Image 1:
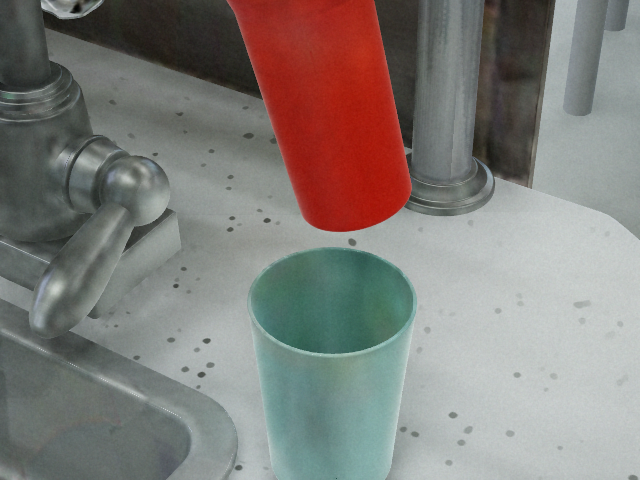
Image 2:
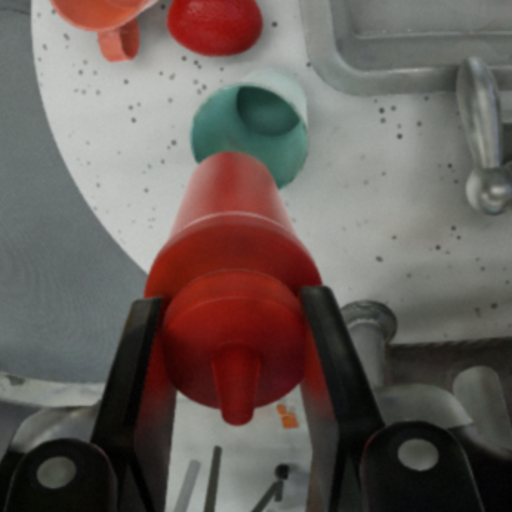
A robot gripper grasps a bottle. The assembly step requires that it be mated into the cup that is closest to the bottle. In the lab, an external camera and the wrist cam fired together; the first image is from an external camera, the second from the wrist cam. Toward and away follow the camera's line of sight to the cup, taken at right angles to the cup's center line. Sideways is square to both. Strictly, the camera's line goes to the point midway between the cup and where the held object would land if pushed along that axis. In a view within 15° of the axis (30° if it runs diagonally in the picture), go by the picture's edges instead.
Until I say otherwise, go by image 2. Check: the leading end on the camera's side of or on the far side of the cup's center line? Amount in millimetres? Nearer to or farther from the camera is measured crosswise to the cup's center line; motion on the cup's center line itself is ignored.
Far side, 9 mm

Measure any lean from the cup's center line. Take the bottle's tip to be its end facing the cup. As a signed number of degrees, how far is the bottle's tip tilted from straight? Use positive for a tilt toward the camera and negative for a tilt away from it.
-11°

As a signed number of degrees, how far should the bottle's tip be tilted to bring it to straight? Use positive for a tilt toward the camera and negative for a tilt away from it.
+11°
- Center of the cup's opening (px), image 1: (332, 298)
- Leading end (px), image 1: (356, 201)
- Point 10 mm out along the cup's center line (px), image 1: (332, 270)
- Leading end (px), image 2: (231, 193)
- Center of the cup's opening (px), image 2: (247, 142)
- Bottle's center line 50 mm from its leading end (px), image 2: (232, 257)
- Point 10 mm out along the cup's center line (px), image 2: (243, 150)
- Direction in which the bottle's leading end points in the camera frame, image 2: [-0.03, -0.41, 0.91]
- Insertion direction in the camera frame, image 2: [0.19, -0.50, 0.84]
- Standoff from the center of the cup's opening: 29 mm
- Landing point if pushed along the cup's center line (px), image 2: (246, 163)
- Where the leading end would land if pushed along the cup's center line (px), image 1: (355, 283)
